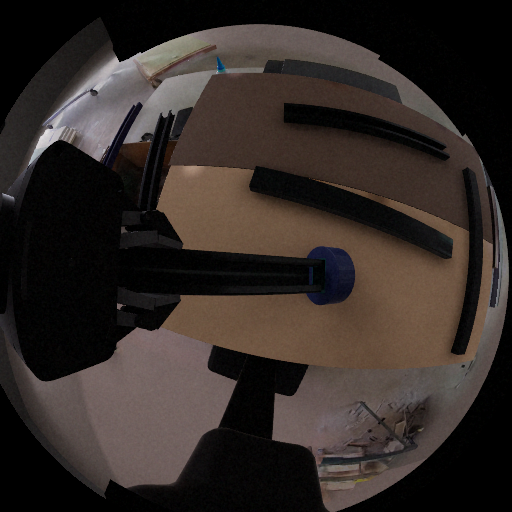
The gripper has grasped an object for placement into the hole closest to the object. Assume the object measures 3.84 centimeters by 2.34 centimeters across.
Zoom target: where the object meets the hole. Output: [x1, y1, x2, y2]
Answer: [170, 200, 350, 380]
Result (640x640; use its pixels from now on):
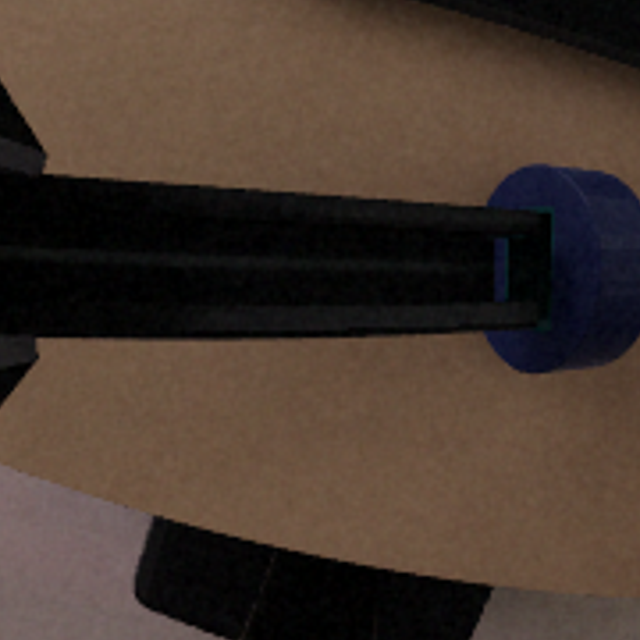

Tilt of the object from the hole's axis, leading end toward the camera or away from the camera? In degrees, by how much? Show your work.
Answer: If it were straight, the object would be seen about 52° from end-on
It's seen about 48° from end-on
Its rear end leans 52 - 48 = 4° toward the camera, so its leading end points away from the camera
So: away, 4 deg

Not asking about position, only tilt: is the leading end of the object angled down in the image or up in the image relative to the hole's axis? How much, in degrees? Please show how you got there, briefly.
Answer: Leading end at x=515, y=270
50 mm back along its center line: x=389, y=268
If it were straight, that would be at x=383, y=269
The difference has a component of 0.4 px up in the image
At about 3.35 px/mm, that's 0.4 / 3.35 = 0.1 mm
Its rear end leans asin(0.1 / 50) = 0° that way
So: 0 deg

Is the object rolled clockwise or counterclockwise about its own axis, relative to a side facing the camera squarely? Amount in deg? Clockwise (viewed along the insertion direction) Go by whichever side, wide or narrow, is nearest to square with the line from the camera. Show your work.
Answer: Across its leading end, its midline runs from x=514, y=327 to x=515, y=213
Square to the camera, that would run from x=513, y=327 to x=515, y=213
So it's rolled about 1° counterclockwise
So: counterclockwise, 1 deg

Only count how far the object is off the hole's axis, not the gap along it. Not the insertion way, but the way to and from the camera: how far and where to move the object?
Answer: 7.6 mm farther from the camera

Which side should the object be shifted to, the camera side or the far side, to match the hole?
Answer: The far side, 7.6 mm.
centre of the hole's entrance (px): x=528, y=269
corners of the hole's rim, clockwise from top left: x=508, y=214, x=551, y=211, x=548, y=328, x=505, y=321
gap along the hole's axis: 11.9 mm
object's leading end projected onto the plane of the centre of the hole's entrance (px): x=541, y=270
